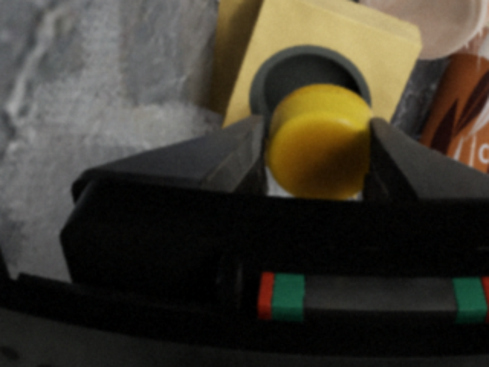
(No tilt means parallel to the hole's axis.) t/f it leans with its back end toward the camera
false

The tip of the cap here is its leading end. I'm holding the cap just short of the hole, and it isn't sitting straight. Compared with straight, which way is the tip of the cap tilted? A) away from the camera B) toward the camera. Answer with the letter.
B

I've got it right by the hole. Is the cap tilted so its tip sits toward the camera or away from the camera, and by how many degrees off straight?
Tip toward the camera, 6°

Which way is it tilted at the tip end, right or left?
left

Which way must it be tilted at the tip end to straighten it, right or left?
right

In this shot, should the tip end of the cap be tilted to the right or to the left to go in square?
It should be tilted to the right.

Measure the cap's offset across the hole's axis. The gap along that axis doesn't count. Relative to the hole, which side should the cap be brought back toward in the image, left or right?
Left

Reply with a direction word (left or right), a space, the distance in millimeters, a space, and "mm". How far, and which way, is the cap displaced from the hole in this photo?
right 6.1 mm

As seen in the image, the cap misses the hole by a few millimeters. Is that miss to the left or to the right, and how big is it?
To the right, 6.1 mm
